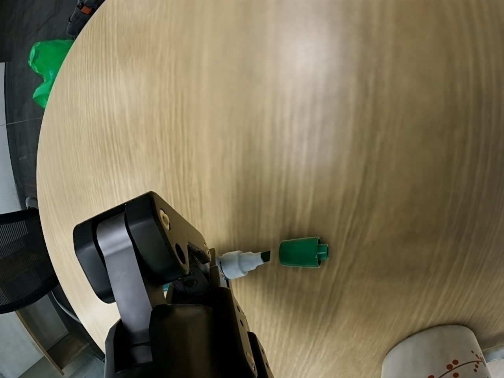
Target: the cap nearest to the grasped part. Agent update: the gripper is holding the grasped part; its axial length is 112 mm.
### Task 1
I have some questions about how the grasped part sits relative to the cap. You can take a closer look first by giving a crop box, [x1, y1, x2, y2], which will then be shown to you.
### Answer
[220, 200, 320, 300]
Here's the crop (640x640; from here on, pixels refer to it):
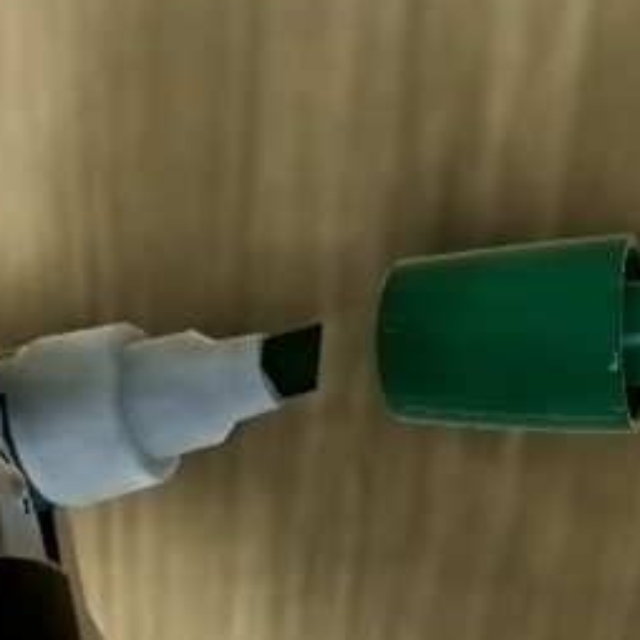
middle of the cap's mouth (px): (399, 340)
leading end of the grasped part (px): (327, 346)
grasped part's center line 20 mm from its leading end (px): (134, 396)
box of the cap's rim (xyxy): [378, 271, 419, 409]
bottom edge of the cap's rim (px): (399, 409)
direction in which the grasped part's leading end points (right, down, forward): [0.91, -0.32, -0.27]
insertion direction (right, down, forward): [0.91, -0.10, -0.40]
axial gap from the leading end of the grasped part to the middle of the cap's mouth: 4.3 mm
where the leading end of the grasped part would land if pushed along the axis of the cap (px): (372, 345)
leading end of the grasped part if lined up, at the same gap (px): (357, 341)

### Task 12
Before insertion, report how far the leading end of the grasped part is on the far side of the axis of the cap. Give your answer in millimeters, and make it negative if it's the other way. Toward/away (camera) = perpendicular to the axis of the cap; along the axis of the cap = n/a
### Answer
-8.5

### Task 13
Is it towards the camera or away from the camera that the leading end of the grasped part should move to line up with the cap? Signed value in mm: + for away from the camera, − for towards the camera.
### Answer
8.5

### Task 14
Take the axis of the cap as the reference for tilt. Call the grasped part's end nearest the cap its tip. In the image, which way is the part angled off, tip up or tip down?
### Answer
Tip up

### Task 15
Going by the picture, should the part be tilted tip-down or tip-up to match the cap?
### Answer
tip-down

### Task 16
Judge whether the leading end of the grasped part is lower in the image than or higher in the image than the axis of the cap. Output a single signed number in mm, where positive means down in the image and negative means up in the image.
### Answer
0.5

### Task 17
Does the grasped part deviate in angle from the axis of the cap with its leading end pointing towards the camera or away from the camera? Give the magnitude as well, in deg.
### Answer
3.3 degrees away
